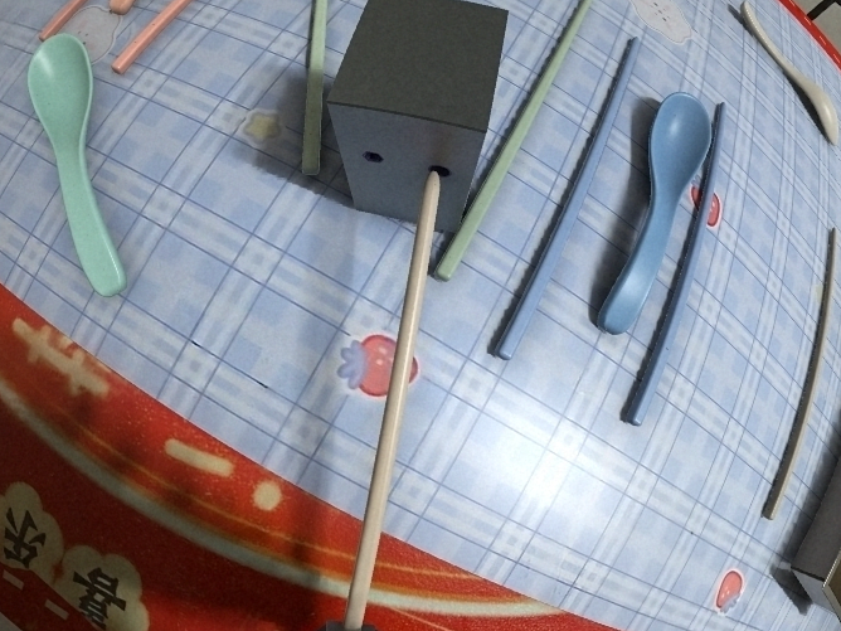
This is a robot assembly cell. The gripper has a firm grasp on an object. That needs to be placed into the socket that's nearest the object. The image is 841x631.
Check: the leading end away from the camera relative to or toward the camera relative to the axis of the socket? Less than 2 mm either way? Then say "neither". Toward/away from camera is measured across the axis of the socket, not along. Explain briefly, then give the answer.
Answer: Leading end at (434, 171), socket at (439, 171)
Gap along the axis ≈ 0.3 mm
Pushed straight in, it lands at (434, 170)
Its miss has a component of 0.5 px away from the camera
Scale that way ≈ 1.47 px/mm
Offset = 0.5 / 1.47 = 0.3 mm
Answer: neither
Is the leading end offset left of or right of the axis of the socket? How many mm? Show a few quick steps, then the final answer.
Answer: Leading end at (434, 171), socket at (439, 171)
Gap along the axis ≈ 0.3 mm
Pushed straight in, it lands at (434, 170)
Its miss has a component of 5.5 px left
Scale that way ≈ 3.18 px/mm
Offset = 5.5 / 3.18 = 1.7 mm
Answer: Left, 1.7 mm
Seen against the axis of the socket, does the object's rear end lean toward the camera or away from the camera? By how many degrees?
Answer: Away, 7°
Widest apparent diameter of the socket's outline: 20 px
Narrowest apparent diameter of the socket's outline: 9 px
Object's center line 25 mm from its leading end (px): (422, 246)
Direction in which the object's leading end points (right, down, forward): [0.17, -0.98, -0.04]
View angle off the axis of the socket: 62°
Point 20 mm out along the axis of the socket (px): (426, 227)
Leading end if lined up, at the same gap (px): (439, 171)
